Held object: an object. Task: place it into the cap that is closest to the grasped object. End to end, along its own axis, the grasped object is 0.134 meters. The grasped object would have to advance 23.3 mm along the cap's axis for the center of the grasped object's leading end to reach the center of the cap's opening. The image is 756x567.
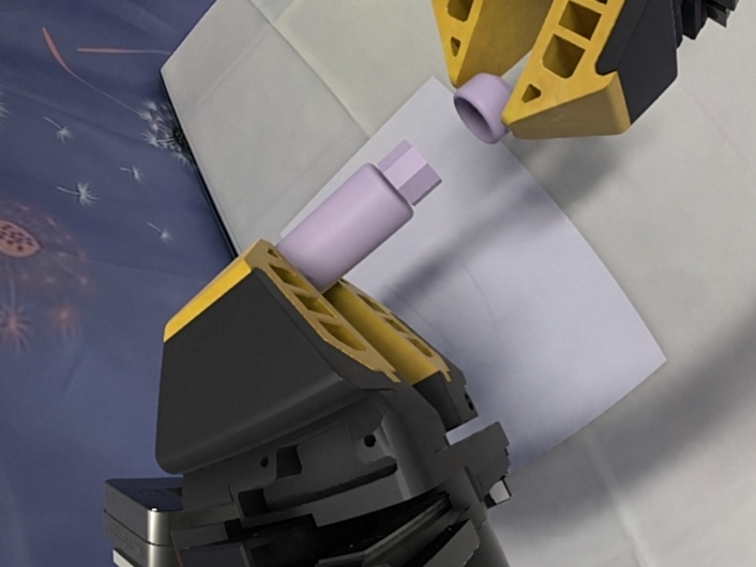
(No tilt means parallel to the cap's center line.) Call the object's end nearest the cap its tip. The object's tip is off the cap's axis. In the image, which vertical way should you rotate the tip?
Down
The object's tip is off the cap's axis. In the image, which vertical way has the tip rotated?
Up
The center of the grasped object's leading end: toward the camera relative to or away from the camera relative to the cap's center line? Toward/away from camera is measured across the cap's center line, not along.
toward
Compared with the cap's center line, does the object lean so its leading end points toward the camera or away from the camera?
toward
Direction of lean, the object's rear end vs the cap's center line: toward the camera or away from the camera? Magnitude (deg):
away, 9.8°
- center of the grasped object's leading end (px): (424, 160)
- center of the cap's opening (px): (473, 119)
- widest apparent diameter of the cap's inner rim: 57 px
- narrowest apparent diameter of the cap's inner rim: 19 px
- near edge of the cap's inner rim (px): (481, 113)
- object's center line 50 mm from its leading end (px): (303, 266)
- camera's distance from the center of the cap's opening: 13.3 cm
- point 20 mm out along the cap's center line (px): (427, 156)
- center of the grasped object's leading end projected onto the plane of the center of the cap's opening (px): (481, 114)
